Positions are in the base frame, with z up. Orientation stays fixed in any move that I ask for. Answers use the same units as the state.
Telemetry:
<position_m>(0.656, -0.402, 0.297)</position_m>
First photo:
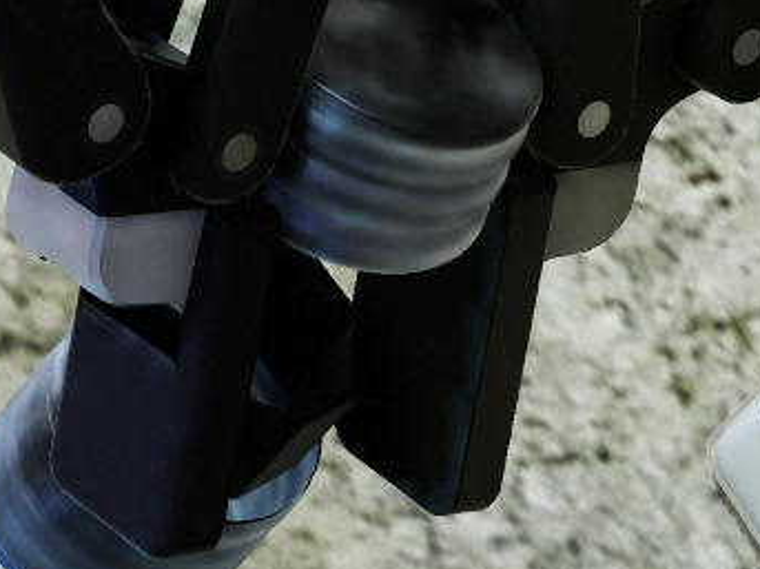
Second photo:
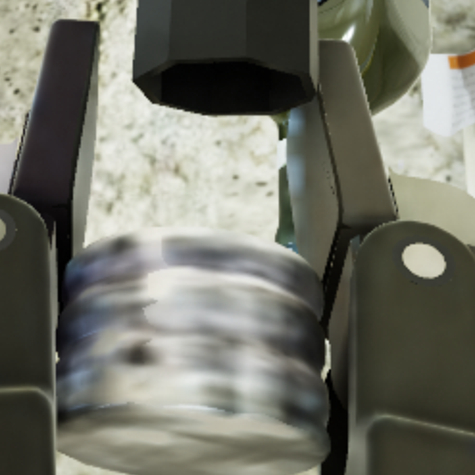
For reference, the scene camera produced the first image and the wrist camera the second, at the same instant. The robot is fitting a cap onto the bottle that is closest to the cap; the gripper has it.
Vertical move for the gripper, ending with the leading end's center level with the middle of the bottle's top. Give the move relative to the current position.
(0.000, 0.000, -0.025)
